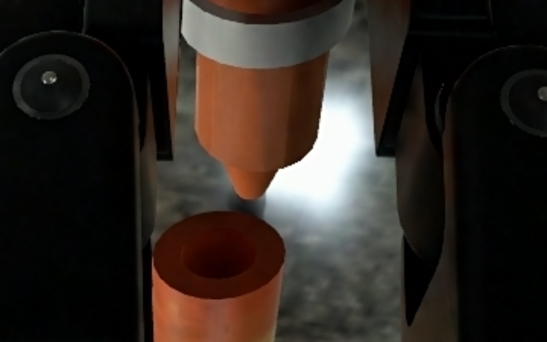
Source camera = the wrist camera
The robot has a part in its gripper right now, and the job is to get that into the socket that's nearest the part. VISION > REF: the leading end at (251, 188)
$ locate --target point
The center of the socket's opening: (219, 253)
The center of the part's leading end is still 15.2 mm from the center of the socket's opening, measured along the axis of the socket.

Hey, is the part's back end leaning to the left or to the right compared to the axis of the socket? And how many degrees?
0°
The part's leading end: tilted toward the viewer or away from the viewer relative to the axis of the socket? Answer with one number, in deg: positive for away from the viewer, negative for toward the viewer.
8
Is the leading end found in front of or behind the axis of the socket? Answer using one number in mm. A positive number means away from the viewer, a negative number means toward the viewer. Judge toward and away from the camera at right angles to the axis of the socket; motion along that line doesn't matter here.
-3.0
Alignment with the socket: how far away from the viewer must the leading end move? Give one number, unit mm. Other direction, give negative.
3.0
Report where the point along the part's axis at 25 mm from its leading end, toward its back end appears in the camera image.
(262, 46)
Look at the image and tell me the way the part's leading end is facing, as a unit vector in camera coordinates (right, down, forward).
[0.02, 0.73, 0.68]
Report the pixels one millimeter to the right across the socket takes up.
6.9
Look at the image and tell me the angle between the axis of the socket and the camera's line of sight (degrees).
46°
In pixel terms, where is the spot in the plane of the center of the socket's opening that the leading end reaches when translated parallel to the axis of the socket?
(244, 270)
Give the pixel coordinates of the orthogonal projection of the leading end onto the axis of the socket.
(224, 172)
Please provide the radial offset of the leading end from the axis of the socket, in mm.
4.8 mm
